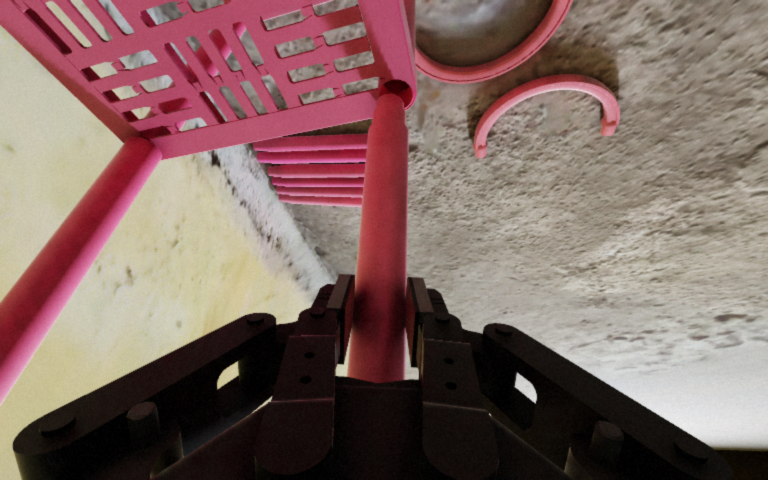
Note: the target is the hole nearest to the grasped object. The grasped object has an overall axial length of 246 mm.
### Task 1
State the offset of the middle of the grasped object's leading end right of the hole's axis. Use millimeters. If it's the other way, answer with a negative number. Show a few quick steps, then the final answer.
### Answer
Leading end at [389, 105], hole at [396, 95]
Gap along the axis ≈ 3.8 mm
Pushed straight in, it lands at [390, 101]
Its miss has a component of 5.4 px left
Scale that way ≈ 1.55 px/mm
Offset = 5.4 / 1.55 = 3.5 mm
Answer: -3.5

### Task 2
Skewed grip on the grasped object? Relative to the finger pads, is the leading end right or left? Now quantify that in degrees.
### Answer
0°

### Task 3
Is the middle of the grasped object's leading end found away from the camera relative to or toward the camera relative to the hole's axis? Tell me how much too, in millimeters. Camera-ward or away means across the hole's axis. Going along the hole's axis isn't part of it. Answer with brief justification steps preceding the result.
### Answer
Leading end at [389, 105], hole at [396, 95]
Gap along the axis ≈ 3.8 mm
Pushed straight in, it lands at [390, 101]
Its miss has a component of 7.0 px away from the camera
Scale that way ≈ 1.43 px/mm
Offset = 7.0 / 1.43 = 4.9 mm
Answer: Away, 4.9 mm

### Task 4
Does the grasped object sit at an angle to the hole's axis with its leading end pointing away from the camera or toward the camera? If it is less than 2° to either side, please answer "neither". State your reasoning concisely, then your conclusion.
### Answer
Leading end at [389, 105]
50 mm back along its center line: [386, 166]
If it were straight, that would be at [386, 156]
The difference has a component of 10.1 px away from the camera
At about 1.36 px/mm, that's 10.1 / 1.36 = 7.4 mm
Its back end leans asin(7.4 / 50) = 9° that way, so its leading end points toward the camera
Answer: Toward

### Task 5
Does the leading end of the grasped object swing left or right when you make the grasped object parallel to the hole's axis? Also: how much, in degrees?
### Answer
Right, 1°

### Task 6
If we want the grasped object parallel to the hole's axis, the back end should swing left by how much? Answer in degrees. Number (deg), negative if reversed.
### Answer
+1

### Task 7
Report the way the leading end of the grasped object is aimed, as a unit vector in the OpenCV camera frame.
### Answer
[0.04, -0.88, 0.47]
